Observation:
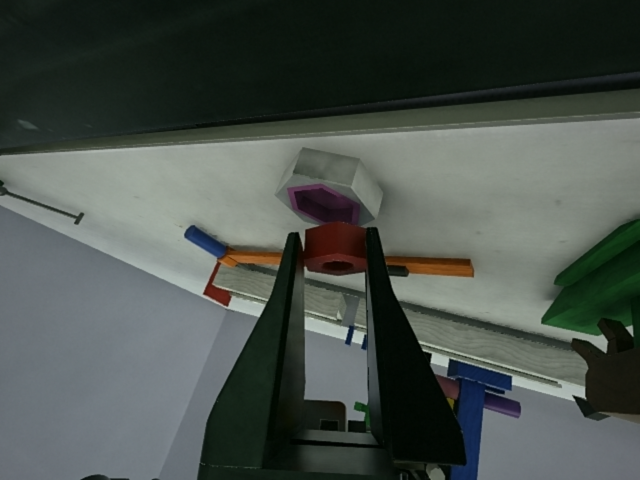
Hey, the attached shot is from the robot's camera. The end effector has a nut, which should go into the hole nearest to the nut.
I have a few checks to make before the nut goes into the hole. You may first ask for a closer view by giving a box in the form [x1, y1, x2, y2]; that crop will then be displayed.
[270, 120, 460, 310]
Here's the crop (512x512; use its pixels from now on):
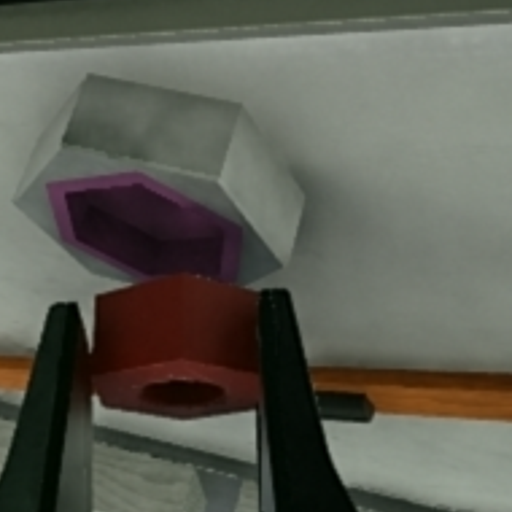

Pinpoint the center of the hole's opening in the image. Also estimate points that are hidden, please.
(145, 234)

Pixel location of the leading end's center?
(183, 313)

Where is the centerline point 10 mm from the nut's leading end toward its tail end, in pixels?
(183, 370)

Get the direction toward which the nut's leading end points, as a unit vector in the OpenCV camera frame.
[0.03, -0.93, 0.38]

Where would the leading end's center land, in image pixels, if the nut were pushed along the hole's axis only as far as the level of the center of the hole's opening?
(206, 237)

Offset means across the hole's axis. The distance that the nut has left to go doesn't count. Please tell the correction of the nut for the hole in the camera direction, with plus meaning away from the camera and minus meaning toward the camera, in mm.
+5.8 mm

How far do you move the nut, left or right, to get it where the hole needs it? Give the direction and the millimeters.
10.5 mm left

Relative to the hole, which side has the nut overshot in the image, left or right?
Right

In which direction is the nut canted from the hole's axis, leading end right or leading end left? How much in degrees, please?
left, 15°

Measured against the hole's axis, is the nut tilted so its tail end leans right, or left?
right
